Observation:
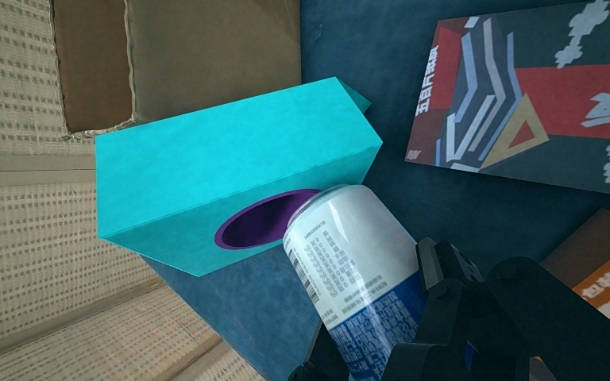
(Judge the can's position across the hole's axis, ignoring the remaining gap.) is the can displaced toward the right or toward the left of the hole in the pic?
toward the right
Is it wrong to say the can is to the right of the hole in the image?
No
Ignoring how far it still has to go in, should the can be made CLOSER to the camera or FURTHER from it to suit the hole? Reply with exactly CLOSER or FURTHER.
FURTHER
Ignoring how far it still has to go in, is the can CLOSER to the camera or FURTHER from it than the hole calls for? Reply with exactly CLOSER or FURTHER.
CLOSER
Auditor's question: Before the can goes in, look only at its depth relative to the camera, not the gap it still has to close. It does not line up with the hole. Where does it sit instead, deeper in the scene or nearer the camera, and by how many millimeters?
Nearer the camera, 4.1 mm
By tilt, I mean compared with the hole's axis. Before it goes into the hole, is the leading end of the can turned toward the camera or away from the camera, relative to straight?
away
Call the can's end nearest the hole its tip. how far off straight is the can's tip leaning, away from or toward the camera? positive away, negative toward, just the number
+4°
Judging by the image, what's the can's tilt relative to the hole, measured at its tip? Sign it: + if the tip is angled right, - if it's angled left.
-7°
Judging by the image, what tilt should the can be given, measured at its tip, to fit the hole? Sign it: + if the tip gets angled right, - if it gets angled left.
7°
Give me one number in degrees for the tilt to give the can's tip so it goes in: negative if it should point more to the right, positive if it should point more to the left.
-7°
